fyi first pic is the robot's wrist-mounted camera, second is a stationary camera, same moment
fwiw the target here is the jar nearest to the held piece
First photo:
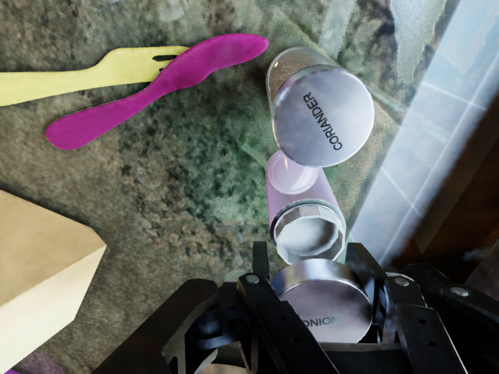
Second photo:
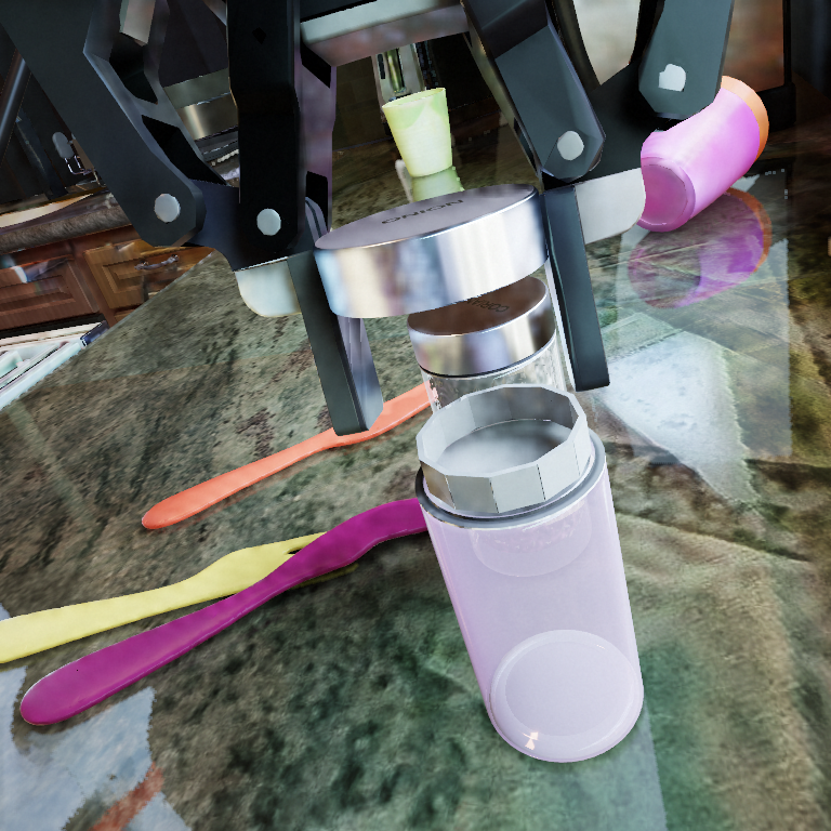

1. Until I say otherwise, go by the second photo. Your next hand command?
Swing the held piece's tail end 6° to the near side, pivoting on its leading end. Move the held piece 4.4 mm right and 0.8 mm to the far side. Then guide it straight on.
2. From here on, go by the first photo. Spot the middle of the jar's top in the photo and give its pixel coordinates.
(310, 243)
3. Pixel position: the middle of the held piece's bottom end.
(313, 298)
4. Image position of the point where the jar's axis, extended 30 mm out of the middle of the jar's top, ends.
(321, 286)
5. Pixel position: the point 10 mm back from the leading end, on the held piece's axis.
(318, 316)
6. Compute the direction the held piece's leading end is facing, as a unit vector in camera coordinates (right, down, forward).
[0.00, -0.41, 0.91]
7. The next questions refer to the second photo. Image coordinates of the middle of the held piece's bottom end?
(437, 278)
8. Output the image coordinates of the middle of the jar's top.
(497, 426)
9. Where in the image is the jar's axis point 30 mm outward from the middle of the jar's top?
(466, 300)
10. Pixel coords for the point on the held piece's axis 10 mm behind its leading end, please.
(425, 227)
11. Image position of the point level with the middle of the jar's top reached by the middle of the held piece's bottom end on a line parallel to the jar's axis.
(478, 432)
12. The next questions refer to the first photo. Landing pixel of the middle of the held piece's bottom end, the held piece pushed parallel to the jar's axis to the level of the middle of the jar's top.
(302, 245)
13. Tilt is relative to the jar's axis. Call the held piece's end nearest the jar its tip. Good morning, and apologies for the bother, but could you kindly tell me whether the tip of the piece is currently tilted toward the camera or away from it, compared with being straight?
Away
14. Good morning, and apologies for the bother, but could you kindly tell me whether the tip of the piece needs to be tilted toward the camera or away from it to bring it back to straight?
Toward
